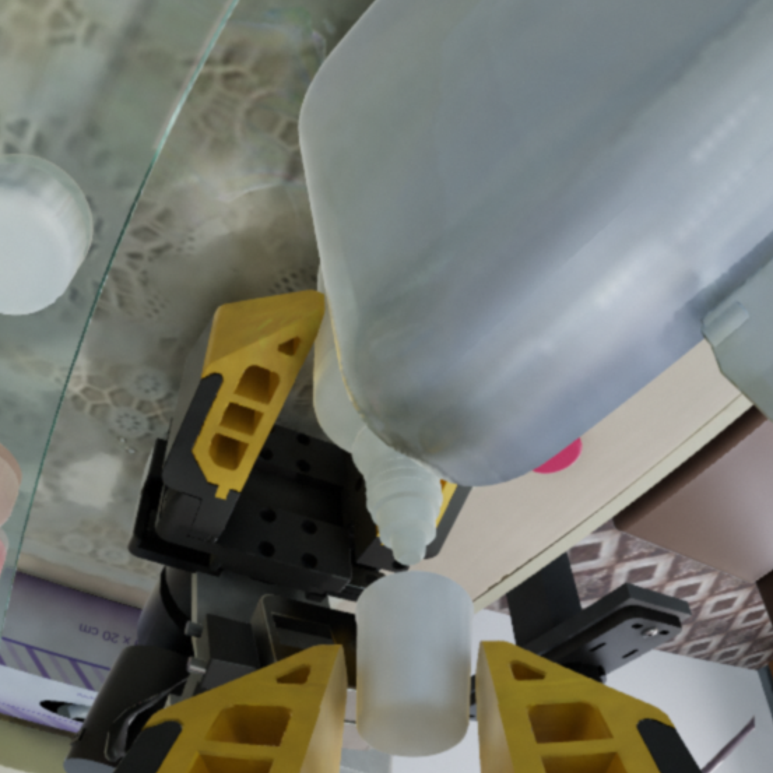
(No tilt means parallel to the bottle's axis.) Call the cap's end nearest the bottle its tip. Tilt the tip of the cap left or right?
Left

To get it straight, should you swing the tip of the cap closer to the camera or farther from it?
closer
